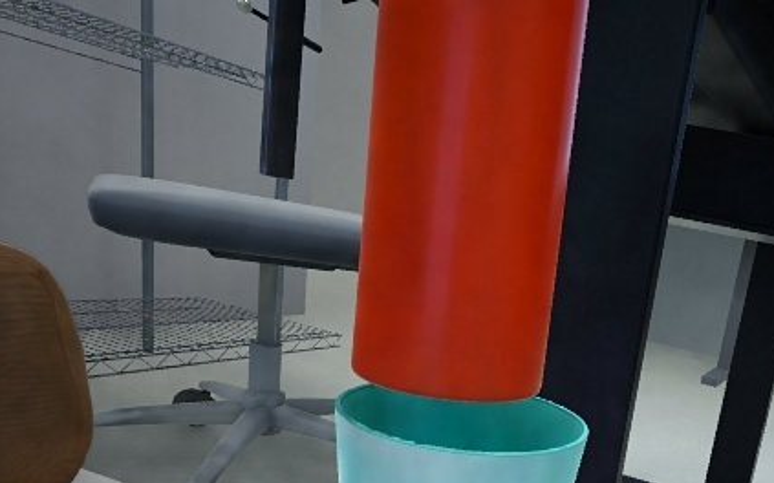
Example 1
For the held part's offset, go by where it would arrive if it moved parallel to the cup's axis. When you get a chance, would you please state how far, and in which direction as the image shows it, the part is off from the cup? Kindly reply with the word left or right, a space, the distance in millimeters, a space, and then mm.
left 4 mm
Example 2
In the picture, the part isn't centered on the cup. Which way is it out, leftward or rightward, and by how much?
Leftward, 4 mm
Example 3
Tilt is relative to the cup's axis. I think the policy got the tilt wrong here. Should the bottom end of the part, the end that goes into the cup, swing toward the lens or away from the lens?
away
